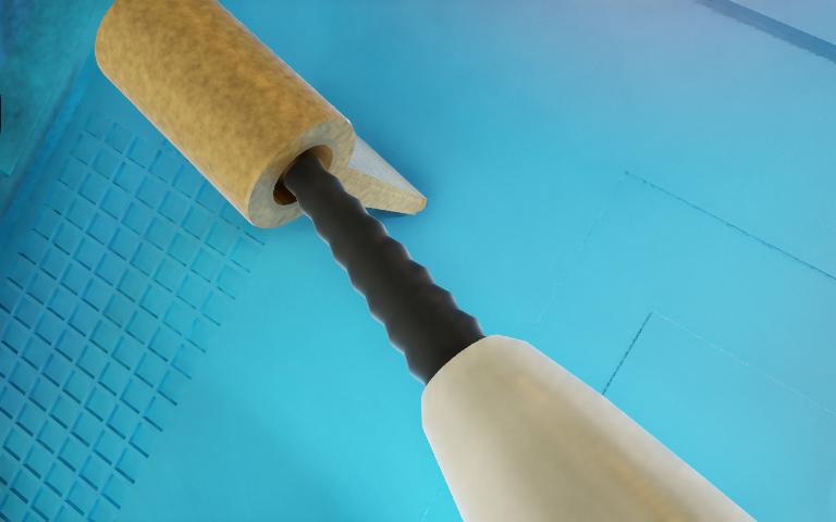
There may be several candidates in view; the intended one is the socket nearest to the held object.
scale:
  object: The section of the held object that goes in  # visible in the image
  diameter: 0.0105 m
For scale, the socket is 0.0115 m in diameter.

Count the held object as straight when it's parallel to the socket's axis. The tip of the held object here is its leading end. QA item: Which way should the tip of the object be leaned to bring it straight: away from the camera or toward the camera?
The tip should be leaned 6° toward the camera.
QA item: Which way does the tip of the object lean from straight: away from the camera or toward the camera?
The tip leans 6° away from the camera.
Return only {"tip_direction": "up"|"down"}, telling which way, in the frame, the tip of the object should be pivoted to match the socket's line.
{"tip_direction": "down"}
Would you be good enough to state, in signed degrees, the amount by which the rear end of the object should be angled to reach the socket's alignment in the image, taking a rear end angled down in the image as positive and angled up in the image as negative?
-6°
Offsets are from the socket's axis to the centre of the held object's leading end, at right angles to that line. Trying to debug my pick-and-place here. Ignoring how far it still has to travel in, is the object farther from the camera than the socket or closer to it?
Closer
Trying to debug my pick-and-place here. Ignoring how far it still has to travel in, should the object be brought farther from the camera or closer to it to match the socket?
Farther
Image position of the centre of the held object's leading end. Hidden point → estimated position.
[302, 173]
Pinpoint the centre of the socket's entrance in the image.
[303, 175]
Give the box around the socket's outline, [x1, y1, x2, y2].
[273, 144, 332, 205]
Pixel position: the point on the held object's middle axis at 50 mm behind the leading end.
[522, 443]
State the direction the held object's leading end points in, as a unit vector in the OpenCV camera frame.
[-0.59, -0.70, 0.40]
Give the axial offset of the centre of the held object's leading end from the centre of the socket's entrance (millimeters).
1.1 mm
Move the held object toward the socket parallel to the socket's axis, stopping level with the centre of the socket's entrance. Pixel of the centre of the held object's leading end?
[297, 168]
